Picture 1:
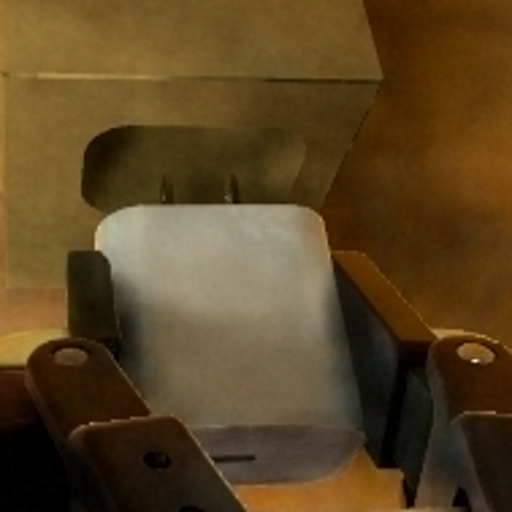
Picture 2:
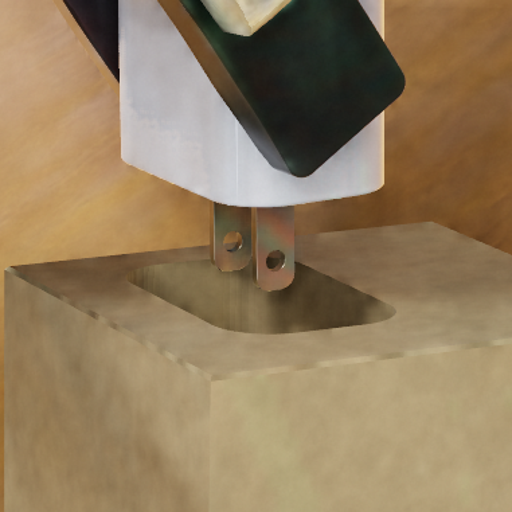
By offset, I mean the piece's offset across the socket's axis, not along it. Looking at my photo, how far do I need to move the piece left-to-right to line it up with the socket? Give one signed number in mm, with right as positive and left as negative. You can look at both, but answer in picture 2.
+1.1 mm
